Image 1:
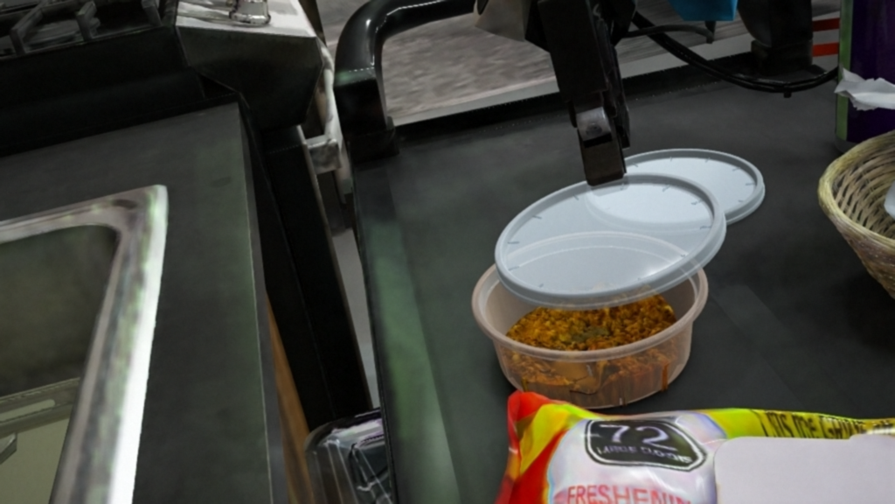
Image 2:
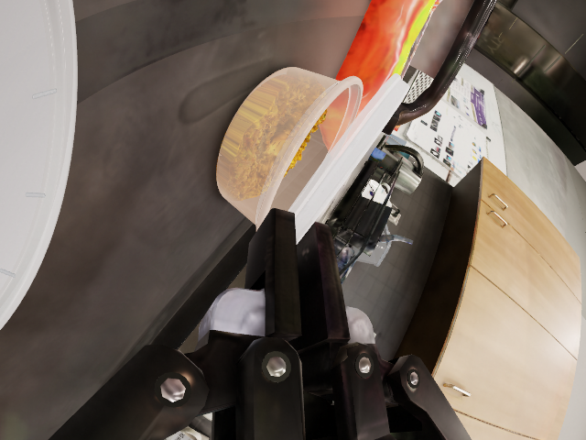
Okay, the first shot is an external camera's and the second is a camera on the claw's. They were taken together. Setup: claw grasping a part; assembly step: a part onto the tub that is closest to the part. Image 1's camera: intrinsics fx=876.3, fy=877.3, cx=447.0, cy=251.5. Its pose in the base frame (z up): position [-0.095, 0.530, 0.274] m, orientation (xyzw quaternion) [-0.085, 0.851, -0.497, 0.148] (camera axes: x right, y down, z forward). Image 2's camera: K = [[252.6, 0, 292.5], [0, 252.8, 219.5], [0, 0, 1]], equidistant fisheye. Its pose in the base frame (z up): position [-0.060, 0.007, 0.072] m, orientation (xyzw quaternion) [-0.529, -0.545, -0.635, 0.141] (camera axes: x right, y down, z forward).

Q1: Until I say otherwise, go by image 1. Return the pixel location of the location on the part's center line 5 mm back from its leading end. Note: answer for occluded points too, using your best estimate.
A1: (605, 232)
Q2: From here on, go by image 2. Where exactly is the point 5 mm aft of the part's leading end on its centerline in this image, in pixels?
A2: (334, 178)
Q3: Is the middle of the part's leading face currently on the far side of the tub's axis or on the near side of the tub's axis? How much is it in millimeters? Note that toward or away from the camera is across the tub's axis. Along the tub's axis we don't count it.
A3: Near side, 27.4 mm
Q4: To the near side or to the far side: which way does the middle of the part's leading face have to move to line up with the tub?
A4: Far side
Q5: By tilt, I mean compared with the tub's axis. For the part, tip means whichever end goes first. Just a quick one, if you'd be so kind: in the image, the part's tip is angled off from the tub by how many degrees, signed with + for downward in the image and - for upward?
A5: -5°
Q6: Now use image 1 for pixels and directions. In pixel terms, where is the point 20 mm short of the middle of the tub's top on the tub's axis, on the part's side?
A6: (582, 250)
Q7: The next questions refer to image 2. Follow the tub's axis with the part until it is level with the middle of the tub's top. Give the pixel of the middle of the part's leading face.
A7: (309, 161)
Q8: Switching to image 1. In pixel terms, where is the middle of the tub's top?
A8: (585, 285)
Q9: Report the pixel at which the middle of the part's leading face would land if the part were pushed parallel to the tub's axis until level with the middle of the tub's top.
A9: (608, 259)
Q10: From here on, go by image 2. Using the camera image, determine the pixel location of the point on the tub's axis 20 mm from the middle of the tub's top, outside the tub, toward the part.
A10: (345, 182)
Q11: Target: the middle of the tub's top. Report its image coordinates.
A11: (318, 165)
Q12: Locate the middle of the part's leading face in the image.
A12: (326, 172)
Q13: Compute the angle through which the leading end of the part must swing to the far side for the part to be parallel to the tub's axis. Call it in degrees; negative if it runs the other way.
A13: +6
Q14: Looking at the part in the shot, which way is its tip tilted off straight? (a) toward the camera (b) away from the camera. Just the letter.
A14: a
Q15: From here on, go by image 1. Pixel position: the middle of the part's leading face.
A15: (607, 241)
